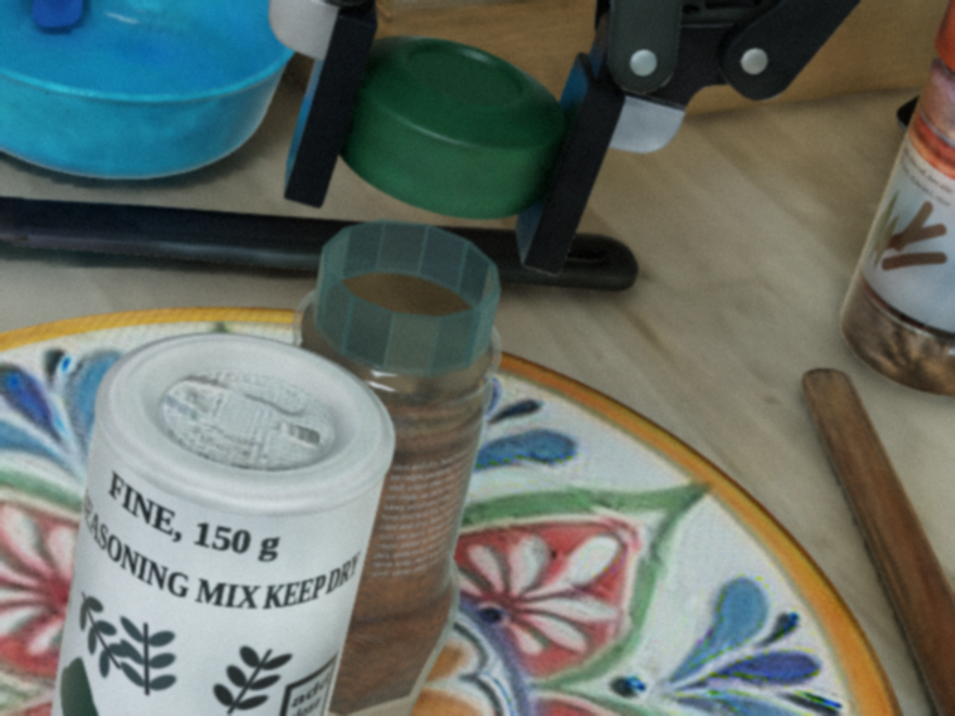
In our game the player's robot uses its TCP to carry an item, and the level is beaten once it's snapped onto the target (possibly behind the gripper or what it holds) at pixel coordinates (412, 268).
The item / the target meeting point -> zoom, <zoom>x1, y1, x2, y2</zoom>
<zoom>240, 30, 610, 400</zoom>
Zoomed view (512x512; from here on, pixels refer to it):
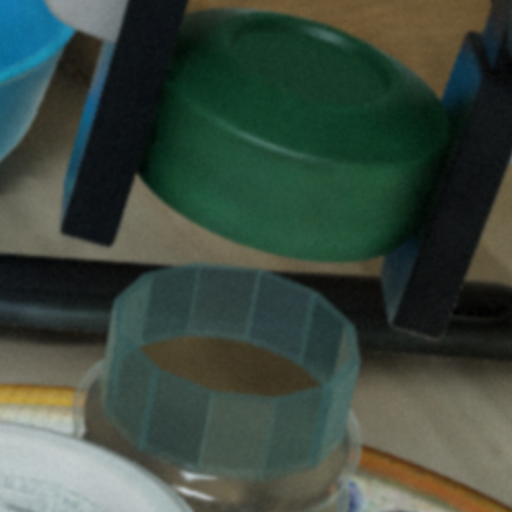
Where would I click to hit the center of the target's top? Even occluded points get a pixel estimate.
[238, 329]
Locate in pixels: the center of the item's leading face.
[271, 182]
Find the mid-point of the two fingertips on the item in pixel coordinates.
[243, 270]
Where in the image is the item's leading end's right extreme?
[413, 225]
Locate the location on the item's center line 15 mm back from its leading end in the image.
[303, 84]
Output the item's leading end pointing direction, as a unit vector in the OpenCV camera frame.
[-0.29, 0.80, 0.52]
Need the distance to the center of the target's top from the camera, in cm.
39.6 cm
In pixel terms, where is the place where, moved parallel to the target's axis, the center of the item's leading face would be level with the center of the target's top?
[244, 314]
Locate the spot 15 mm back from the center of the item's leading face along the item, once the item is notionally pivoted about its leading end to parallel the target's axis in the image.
[291, 84]
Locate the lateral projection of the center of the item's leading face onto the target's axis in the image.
[265, 196]
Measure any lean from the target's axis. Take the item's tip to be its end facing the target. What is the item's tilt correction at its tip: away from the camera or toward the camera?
The tip needs 3° away from the camera.
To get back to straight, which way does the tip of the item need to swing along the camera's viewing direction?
Away from the camera
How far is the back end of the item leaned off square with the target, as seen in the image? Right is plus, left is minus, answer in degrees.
6°
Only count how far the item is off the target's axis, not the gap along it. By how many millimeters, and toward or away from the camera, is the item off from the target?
4.2 mm away from the camera.
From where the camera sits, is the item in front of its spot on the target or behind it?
behind
